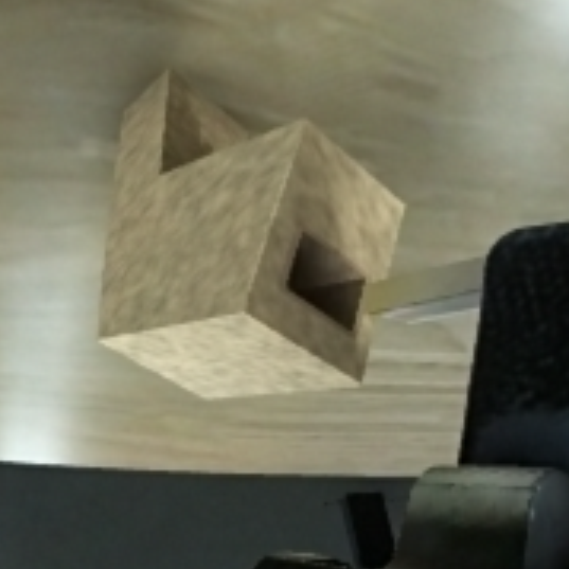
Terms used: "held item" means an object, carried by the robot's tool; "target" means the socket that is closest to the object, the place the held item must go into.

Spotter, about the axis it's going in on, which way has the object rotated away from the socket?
Counterclockwise

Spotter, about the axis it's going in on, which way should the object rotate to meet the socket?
Clockwise

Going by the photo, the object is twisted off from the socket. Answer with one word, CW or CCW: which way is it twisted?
CCW

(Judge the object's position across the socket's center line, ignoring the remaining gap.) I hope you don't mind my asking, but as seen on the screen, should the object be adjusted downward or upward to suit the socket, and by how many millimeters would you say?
Upward, 4.8 mm

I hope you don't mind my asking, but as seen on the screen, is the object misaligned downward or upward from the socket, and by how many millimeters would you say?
Downward, 4.8 mm

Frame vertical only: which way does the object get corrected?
Toward the top
